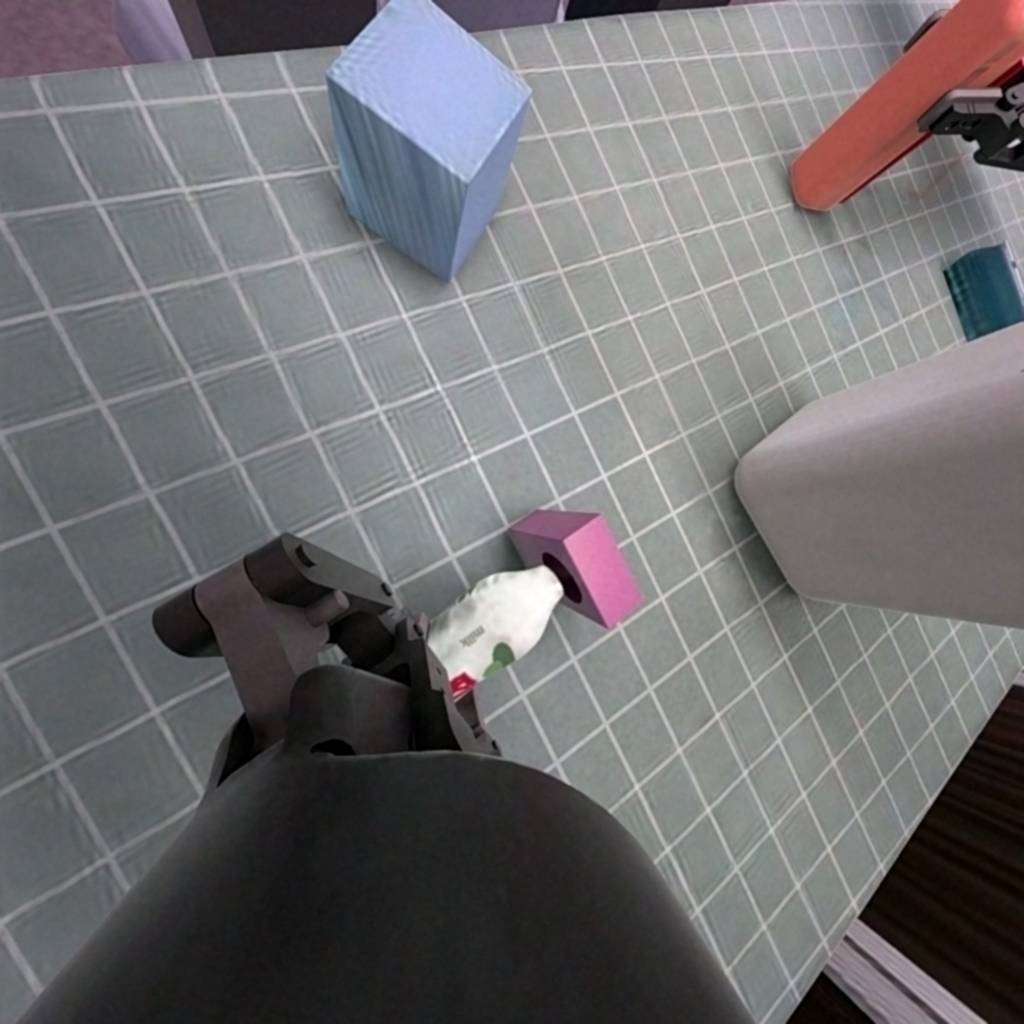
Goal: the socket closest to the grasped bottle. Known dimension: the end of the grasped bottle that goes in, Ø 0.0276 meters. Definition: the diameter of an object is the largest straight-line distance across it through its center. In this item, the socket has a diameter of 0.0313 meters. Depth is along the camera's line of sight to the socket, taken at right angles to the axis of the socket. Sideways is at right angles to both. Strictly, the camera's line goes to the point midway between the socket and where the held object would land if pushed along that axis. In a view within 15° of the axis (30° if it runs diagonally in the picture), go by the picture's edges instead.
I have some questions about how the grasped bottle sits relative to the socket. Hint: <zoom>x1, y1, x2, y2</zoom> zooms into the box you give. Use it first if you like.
<zoom>420, 480, 630, 690</zoom>
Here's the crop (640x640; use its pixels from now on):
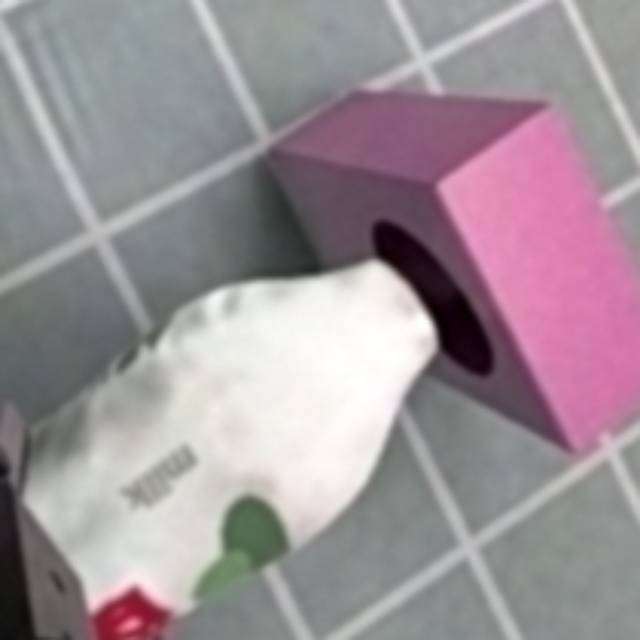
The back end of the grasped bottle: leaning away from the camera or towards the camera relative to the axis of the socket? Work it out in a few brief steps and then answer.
If it were straight, the grasped bottle would be seen about 73° from end-on
It's seen about 77° from end-on
Its back end leans 77 - 73 = 4° away from the camera, so its leading end points towards the camera
=> Away
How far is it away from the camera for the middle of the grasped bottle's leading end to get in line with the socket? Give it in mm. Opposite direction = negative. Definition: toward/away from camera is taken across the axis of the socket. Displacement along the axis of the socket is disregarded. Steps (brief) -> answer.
Leading end at (406, 302), socket at (430, 298)
Gap along the axis ≈ 6.1 mm
Pushed straight in, it lands at (436, 280)
Its miss has a component of 15.3 px towards the camera
Scale that way ≈ 1.9 px/mm
Offset = 15.3 / 1.9 = 8.1 mm
=> +8.1
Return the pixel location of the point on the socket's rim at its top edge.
(373, 222)
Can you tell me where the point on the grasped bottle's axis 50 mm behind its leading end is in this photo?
(141, 495)
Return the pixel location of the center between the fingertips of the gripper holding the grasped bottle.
(27, 577)
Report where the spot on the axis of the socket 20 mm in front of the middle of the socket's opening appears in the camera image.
(335, 368)
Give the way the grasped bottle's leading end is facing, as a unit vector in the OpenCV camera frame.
[0.82, -0.53, 0.23]
